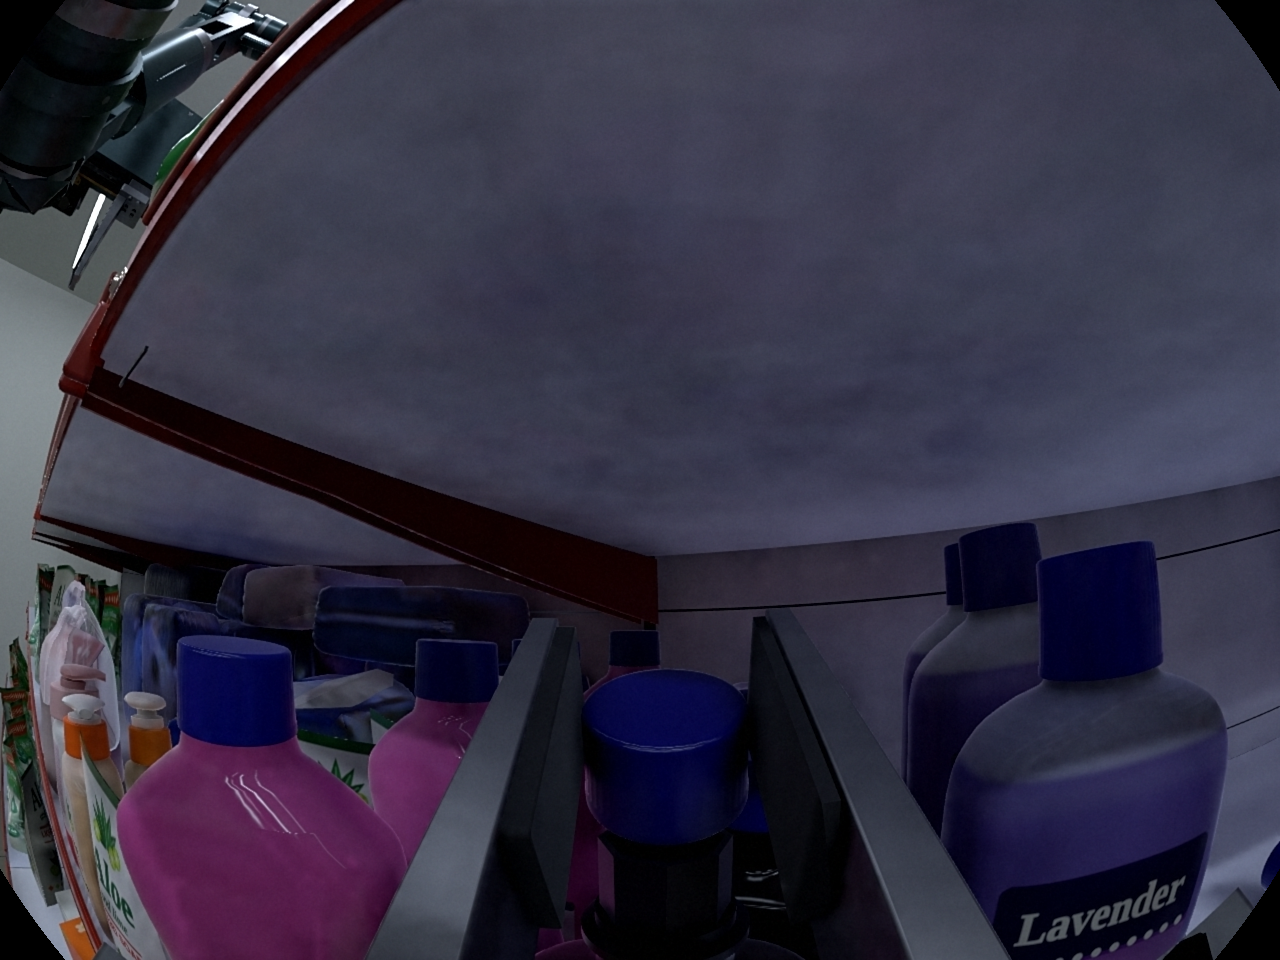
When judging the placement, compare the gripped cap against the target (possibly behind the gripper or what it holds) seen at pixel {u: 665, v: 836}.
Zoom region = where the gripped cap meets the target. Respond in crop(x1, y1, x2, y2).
crop(530, 640, 850, 960)
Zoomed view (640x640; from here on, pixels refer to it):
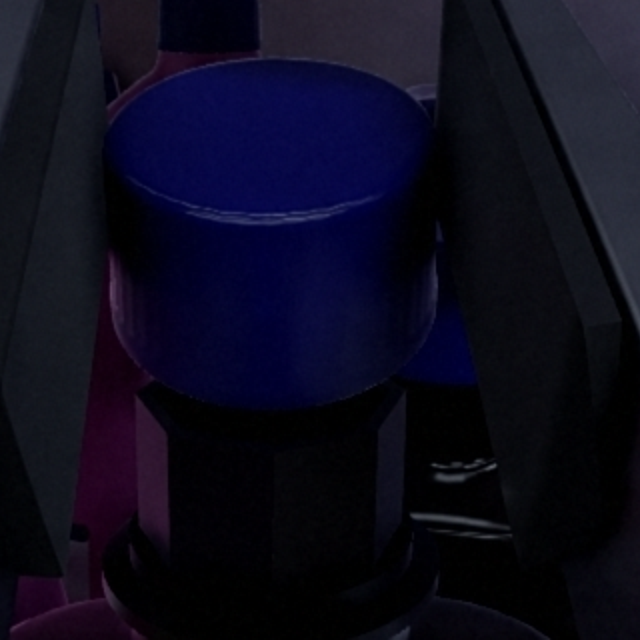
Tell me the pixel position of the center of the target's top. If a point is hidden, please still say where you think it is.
x=271, y=393
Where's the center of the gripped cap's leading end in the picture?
x=274, y=301
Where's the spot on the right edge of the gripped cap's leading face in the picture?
x=434, y=293
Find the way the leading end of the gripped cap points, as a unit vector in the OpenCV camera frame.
[0.04, 0.99, 0.10]
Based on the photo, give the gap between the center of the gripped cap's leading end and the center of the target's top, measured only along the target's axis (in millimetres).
7.6
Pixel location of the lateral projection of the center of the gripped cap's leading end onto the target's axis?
x=271, y=317
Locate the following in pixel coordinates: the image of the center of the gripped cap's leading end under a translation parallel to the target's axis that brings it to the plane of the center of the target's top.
x=274, y=375
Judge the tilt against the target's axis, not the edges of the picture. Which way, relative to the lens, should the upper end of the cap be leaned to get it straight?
Away from the lens
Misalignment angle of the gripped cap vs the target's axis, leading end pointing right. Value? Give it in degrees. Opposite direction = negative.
+1
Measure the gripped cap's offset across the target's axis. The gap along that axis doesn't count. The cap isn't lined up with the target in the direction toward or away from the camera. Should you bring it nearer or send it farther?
Nearer
